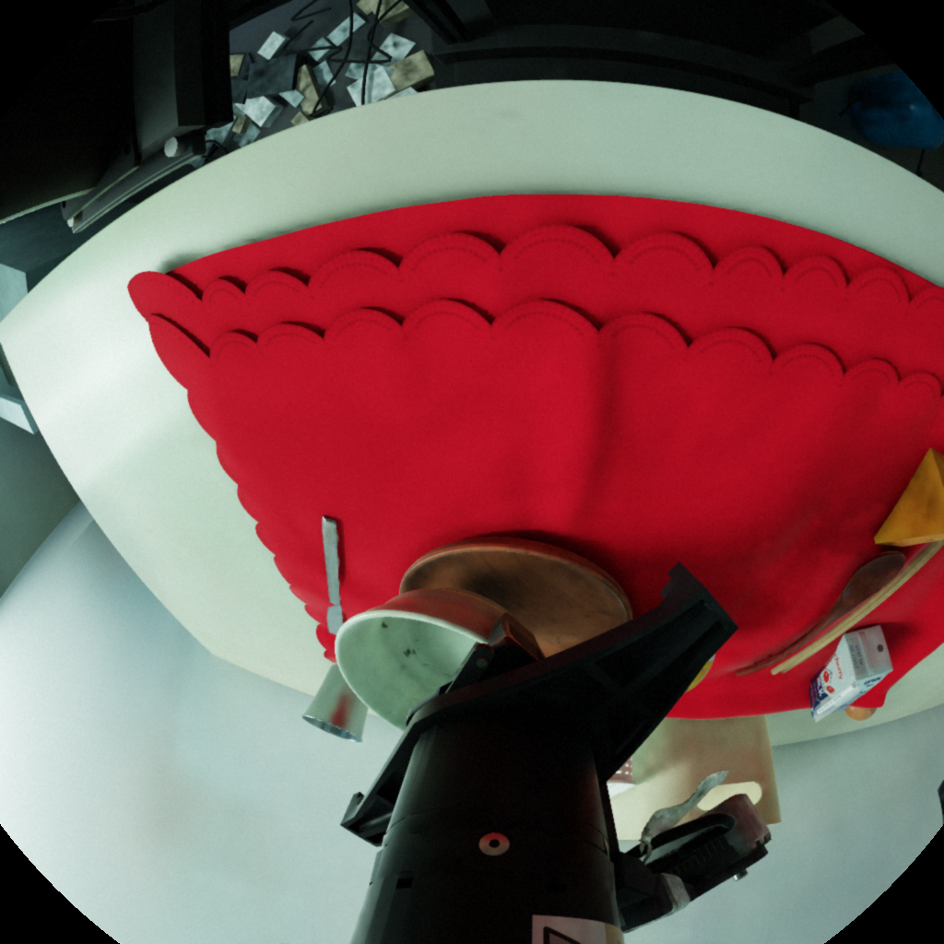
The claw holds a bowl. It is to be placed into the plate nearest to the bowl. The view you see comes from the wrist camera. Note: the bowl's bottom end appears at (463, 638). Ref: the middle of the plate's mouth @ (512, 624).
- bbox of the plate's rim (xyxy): [403, 551, 627, 670]
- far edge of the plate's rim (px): (498, 666)
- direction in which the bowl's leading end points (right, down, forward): [0.31, -0.38, 0.87]
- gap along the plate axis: 13 mm
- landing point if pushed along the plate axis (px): (468, 620)
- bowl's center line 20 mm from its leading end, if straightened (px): (456, 665)
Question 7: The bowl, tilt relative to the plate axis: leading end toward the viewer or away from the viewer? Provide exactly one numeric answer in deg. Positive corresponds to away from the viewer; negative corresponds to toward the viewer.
15
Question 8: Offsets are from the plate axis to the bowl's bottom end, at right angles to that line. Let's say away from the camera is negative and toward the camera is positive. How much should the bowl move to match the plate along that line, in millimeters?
+7 mm
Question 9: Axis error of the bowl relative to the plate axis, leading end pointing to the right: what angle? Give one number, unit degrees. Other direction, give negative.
7
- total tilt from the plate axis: 16°
